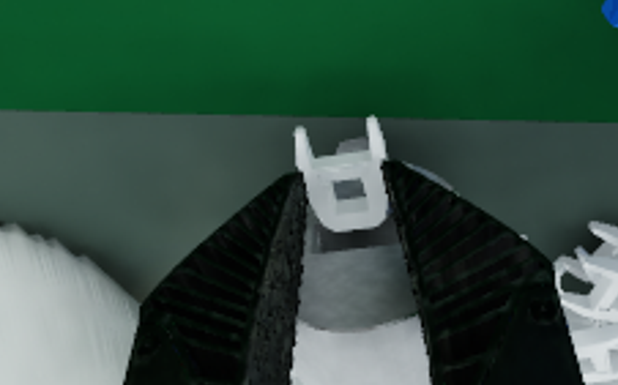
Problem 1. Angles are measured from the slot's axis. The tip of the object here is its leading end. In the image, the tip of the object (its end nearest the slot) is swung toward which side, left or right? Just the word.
left
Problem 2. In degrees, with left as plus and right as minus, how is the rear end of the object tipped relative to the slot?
-2°
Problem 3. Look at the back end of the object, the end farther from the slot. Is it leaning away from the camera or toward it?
Away
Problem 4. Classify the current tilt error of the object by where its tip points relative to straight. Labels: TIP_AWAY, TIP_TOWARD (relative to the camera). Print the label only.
TIP_TOWARD
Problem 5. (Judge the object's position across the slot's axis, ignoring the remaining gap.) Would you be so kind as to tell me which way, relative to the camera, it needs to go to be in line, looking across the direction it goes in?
Toward the camera
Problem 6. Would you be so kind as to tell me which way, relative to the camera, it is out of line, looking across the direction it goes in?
Away from the camera
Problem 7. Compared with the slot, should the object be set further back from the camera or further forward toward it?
Further forward
